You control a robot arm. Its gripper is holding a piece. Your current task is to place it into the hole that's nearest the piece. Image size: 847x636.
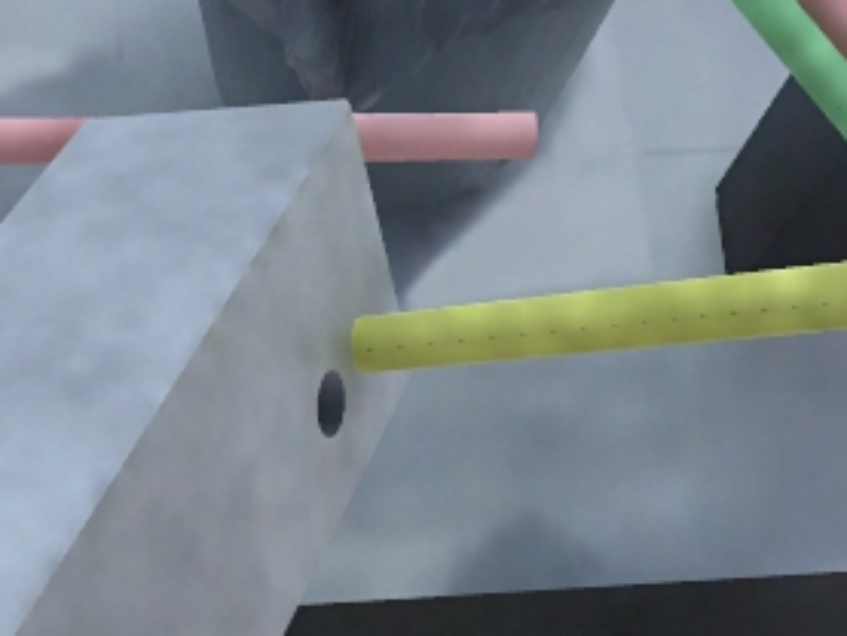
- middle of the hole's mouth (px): (331, 404)
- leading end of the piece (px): (361, 345)
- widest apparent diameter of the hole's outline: 68 px
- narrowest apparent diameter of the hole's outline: 28 px
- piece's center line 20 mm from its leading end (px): (547, 326)
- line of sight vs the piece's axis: 69 degrees
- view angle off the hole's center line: 66 degrees
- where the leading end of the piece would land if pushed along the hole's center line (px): (345, 345)

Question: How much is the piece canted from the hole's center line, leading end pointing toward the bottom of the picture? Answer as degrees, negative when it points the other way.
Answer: +6

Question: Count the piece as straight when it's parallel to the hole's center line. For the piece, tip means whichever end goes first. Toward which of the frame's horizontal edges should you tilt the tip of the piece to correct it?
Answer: Toward the top edge

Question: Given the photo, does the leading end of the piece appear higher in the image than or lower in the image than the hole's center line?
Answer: higher

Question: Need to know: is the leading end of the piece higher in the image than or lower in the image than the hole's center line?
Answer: higher

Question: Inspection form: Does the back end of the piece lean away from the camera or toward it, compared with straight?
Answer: The back end leans 2° away from the camera.

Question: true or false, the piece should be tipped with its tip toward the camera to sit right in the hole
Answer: false

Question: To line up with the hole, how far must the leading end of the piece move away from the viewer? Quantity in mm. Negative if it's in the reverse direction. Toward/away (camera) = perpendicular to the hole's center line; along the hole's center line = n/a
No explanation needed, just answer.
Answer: -3.0
